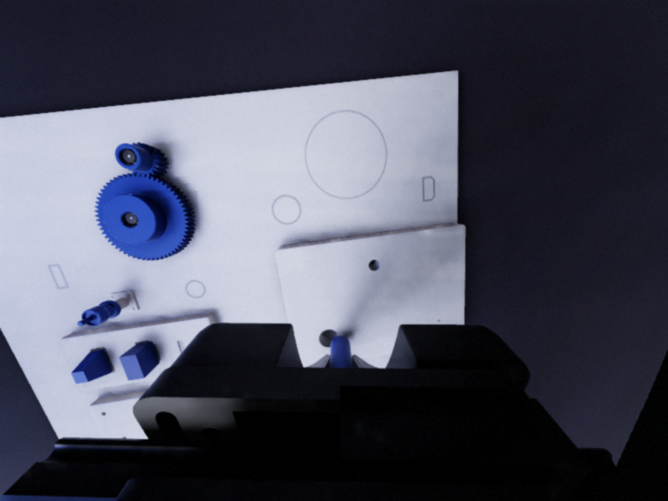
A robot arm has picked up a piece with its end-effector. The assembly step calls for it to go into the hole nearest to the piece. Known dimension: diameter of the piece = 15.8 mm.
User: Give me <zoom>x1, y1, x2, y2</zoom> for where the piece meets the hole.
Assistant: <zoom>270, 300, 370, 400</zoom>
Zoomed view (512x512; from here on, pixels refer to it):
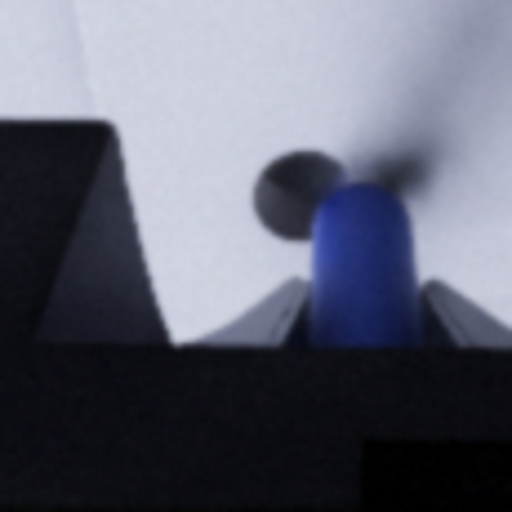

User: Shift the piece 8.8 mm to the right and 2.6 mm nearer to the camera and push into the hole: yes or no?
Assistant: No. That move goes the wrong way. Tilt the piece's tail end 4 degrees to the right and 10 degrees further from the camera, pivoting on its leading end. Move the piece 8.8 mm to the left and 2.6 mm nearer to the camera. Then push it straight in.
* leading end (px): (362, 229)
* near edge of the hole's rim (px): (299, 151)
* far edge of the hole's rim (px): (309, 241)
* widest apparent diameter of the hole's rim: 102 px
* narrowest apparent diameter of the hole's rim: 90 px
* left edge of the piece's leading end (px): (313, 234)
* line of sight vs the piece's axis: 27 degrees
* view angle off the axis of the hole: 35 degrees
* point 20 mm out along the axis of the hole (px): (310, 282)
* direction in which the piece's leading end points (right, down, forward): [0.02, -0.05, 1.00]
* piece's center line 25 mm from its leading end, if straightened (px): (380, 348)
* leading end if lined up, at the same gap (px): (306, 222)
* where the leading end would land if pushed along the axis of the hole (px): (358, 203)
